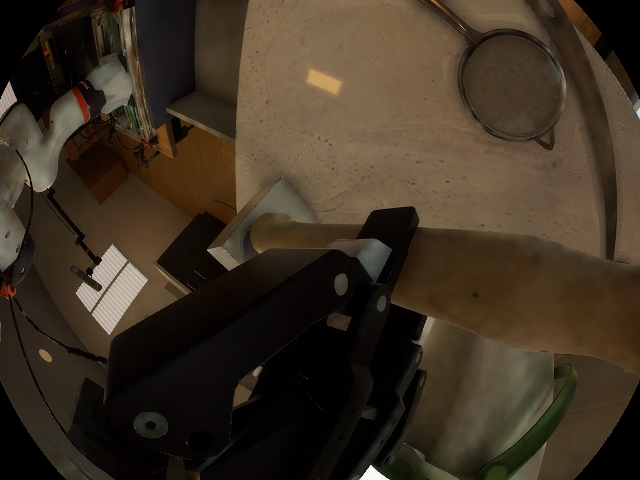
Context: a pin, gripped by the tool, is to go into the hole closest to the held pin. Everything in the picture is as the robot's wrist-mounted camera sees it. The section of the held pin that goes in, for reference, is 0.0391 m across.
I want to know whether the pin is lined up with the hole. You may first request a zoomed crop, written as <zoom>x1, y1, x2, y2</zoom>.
<zoom>200, 170, 370, 340</zoom>
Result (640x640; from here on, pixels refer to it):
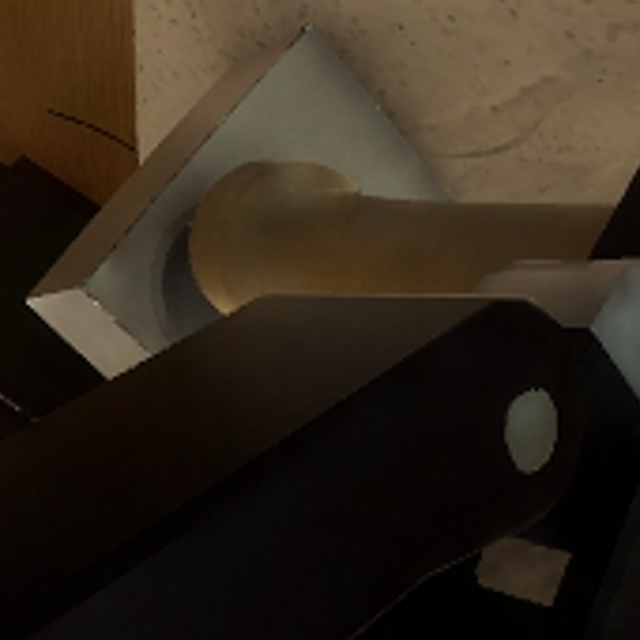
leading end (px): (261,241)
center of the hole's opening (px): (230,287)
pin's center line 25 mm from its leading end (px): (310,252)
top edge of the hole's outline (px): (215,211)
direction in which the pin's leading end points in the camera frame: [-0.59, -0.12, 0.80]
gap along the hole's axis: 23.0 mm
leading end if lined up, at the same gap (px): (277,279)
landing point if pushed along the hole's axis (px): (215,252)
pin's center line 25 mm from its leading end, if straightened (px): (323,227)
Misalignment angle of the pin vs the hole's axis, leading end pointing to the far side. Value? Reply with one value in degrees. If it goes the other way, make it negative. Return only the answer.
10
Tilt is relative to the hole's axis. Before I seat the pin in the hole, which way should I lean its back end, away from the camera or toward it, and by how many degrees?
Away from the camera, by 10 degrees.
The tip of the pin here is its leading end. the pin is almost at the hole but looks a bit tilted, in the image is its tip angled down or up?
its tip is angled up.
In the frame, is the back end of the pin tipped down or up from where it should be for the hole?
down
